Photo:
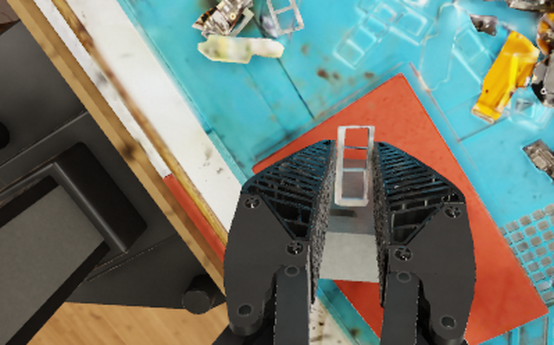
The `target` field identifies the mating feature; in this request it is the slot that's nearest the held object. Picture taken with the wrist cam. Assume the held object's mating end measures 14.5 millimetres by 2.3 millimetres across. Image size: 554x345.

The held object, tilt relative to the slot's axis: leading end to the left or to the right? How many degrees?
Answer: right, 1 deg
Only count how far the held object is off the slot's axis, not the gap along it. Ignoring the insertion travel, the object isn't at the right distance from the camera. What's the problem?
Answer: It's too close to the camera.
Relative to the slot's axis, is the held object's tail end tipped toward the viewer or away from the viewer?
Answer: toward
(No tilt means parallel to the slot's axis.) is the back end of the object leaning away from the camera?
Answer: no
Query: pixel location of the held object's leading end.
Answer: (350, 205)
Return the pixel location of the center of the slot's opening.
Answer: (336, 212)
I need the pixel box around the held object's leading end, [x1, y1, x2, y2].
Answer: [335, 203, 366, 206]
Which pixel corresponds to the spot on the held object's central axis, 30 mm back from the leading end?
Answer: (355, 140)
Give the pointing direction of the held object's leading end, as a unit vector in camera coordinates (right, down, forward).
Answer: [-0.04, 0.91, 0.41]
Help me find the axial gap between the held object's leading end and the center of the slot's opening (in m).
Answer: 0.007 m
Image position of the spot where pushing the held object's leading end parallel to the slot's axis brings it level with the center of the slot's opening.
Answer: (349, 219)
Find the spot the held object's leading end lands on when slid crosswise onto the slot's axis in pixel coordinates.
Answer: (337, 197)
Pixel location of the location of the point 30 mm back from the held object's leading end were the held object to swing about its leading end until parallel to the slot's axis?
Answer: (356, 139)
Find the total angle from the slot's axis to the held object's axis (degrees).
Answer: 4 deg
